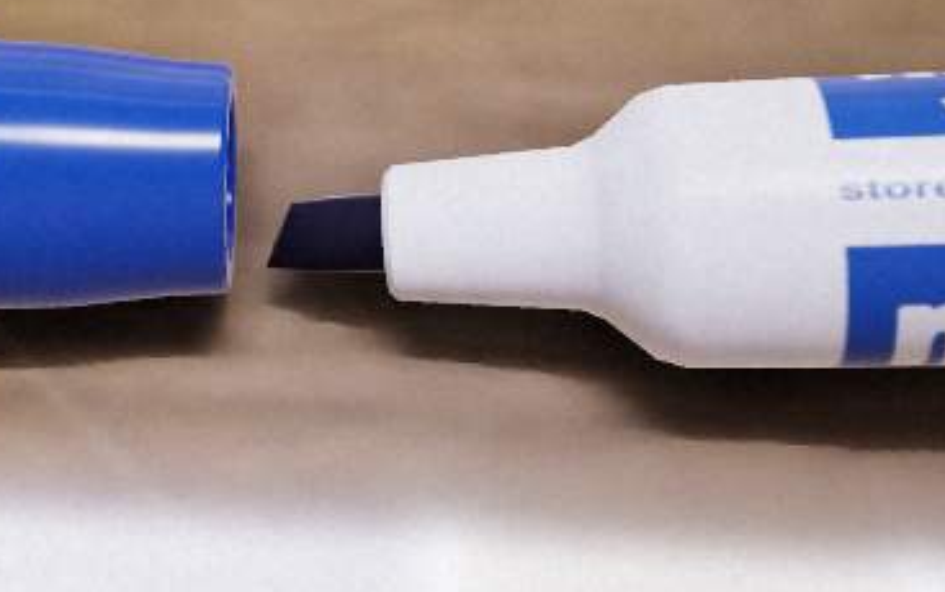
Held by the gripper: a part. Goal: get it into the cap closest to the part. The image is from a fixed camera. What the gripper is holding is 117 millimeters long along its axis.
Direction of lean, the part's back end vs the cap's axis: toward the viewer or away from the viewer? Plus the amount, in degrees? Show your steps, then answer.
If it were straight, the part would be seen about 88° from end-on
It's seen about 81° from end-on
Its back end leans 88 - 81 = 7° toward the viewer, so its leading end points away from the viewer
Answer: toward, 7 degrees
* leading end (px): (262, 248)
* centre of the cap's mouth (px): (231, 177)
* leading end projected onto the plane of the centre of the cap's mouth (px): (231, 247)
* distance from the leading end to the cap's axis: 4.9 mm
